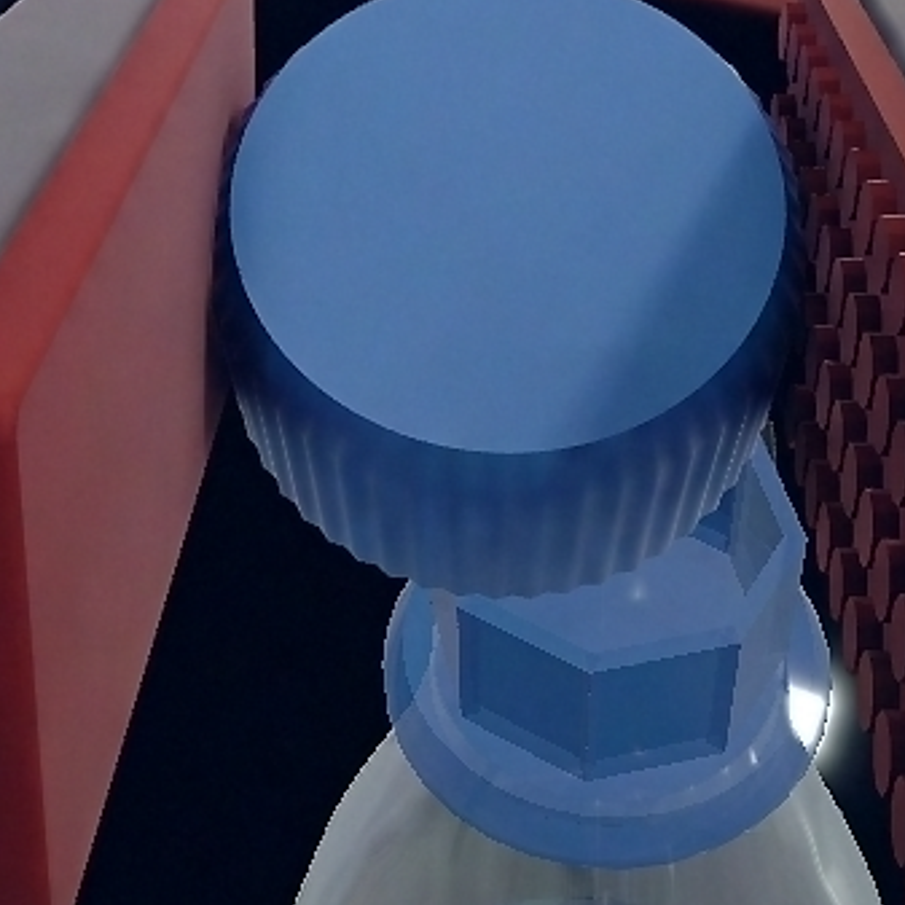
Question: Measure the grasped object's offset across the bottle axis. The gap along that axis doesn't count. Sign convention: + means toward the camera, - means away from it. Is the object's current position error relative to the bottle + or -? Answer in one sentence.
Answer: The error is +.
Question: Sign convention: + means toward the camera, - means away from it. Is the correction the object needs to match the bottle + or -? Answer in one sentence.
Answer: The correction is -.
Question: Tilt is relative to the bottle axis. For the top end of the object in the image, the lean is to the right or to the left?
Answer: right
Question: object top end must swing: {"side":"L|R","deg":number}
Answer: {"side":"L","deg":2}
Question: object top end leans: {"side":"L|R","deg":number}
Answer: {"side":"R","deg":2}
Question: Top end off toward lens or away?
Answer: toward
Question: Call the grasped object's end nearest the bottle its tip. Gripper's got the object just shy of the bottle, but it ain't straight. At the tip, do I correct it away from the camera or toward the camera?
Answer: Toward
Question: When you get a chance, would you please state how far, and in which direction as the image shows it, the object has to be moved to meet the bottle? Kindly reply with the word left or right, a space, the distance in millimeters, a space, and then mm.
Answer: right 7 mm
